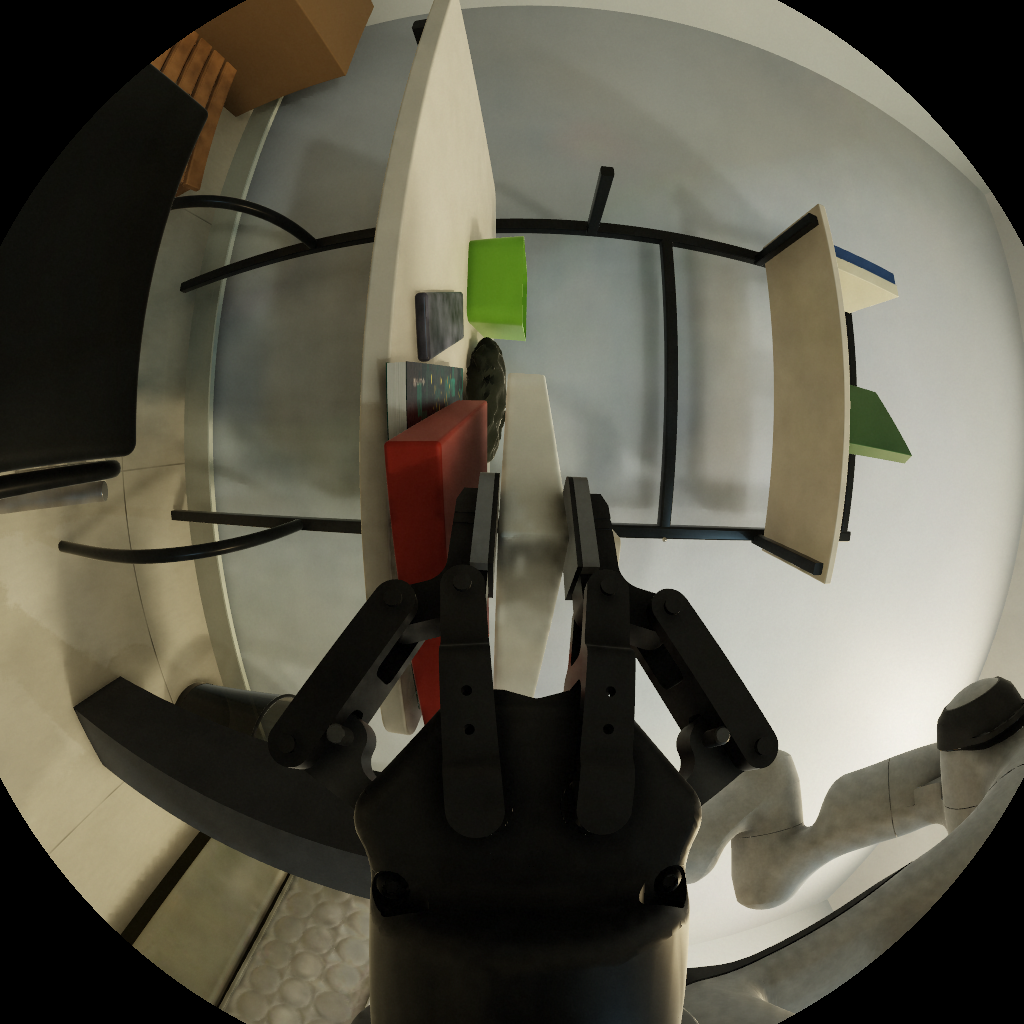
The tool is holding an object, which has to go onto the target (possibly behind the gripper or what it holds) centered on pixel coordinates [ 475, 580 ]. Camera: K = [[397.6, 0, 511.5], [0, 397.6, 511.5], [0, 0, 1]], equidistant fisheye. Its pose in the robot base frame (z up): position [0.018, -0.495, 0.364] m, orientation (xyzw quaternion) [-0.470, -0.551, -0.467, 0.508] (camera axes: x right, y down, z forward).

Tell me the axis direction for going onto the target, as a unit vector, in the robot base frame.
[0.00, 0.00, -1.00]

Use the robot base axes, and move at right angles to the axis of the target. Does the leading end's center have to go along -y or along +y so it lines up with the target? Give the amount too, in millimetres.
Can't tell exactly from this view: probably between 1 mm -y and 17 mm +y. A closer look or another angle would help.

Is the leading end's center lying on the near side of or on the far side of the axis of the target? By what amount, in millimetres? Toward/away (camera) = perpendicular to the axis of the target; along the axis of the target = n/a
Hard to tell from this view: probably between 22 mm to the near side and 2 mm to the near side. A closer look or another angle would help.

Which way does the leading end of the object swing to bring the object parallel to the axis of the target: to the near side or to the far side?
Far side

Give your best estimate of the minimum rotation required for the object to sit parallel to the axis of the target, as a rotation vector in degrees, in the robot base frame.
[4, 0, 0]

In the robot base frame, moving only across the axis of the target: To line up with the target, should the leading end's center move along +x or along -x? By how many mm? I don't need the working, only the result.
+x, 7 mm

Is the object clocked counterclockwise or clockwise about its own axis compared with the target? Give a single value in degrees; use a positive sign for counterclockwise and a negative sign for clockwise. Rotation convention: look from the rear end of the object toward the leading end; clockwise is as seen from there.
18

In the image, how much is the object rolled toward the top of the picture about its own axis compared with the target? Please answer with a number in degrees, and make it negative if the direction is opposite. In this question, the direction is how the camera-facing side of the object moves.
-18

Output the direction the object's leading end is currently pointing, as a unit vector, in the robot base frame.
[0.00, -0.07, -1.00]

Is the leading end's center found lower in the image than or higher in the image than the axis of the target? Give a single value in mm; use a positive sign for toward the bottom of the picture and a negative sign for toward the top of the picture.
-7

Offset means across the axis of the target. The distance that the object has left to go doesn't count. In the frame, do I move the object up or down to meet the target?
down

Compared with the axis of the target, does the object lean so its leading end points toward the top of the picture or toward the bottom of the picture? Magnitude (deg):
0°

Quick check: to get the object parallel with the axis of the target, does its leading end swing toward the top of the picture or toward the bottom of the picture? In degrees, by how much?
0°
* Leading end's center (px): (498, 571)
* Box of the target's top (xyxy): [441, 400, 489, 768]
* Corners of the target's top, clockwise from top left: (441, 441), (487, 400), (489, 634), (467, 768)
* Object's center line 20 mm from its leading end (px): (530, 572)
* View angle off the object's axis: 90°
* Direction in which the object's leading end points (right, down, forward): [-1.00, -0.05, -0.02]
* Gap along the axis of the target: 15 mm
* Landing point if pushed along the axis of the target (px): (474, 570)
